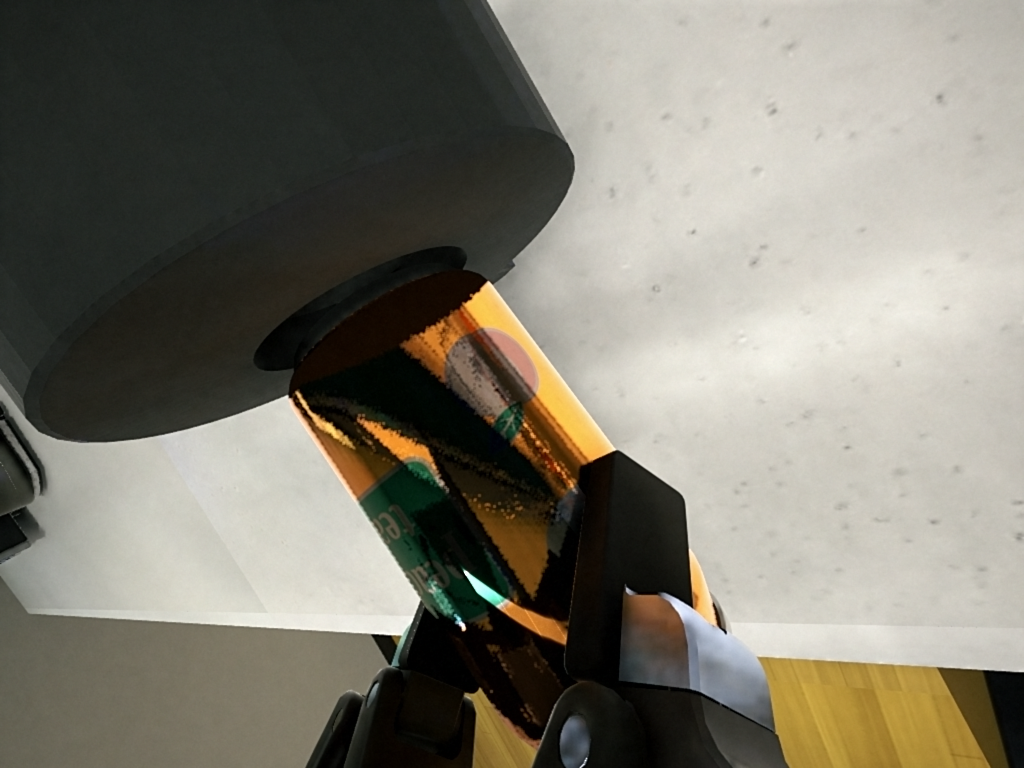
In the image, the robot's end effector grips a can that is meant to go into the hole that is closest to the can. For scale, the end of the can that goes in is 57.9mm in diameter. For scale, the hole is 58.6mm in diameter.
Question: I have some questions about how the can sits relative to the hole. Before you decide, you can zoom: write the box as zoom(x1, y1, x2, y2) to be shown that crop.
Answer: zoom(180, 130, 660, 610)
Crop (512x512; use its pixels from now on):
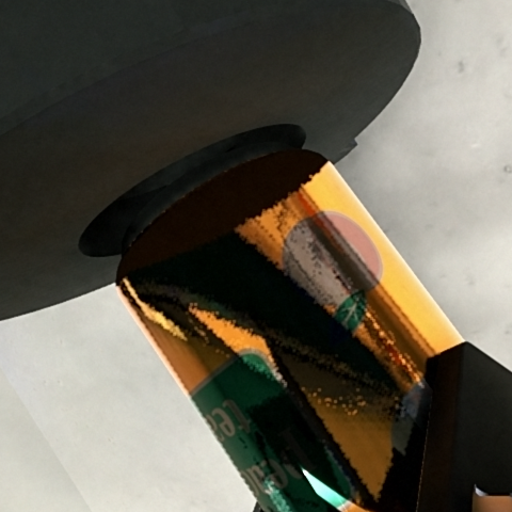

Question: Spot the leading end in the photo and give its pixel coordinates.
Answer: [218, 208]

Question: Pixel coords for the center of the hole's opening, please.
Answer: [204, 194]

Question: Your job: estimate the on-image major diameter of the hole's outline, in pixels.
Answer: 256 px

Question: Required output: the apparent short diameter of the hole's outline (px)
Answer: 67 px

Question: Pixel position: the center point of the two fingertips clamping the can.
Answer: [391, 392]

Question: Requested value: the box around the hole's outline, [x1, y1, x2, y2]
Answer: [79, 123, 305, 256]

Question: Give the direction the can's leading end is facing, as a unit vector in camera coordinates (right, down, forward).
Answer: [-0.59, -0.80, 0.08]

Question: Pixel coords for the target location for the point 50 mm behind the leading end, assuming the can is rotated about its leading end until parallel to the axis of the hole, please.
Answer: [324, 376]

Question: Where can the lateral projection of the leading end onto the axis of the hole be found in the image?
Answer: [214, 210]

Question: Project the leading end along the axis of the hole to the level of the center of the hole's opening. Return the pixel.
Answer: [208, 192]

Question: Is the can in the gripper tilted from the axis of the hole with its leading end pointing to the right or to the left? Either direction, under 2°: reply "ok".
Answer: left

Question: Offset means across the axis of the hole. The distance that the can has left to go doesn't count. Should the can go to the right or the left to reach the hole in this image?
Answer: The left

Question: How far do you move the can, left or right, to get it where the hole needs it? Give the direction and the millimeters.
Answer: 1.1 mm left

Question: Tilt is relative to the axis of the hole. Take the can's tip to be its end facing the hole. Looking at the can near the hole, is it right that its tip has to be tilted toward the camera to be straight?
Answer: Yes

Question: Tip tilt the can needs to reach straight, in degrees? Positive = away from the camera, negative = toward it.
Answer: -9.9°

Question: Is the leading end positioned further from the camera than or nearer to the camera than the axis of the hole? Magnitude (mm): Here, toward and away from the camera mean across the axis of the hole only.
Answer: further, 0.1 mm
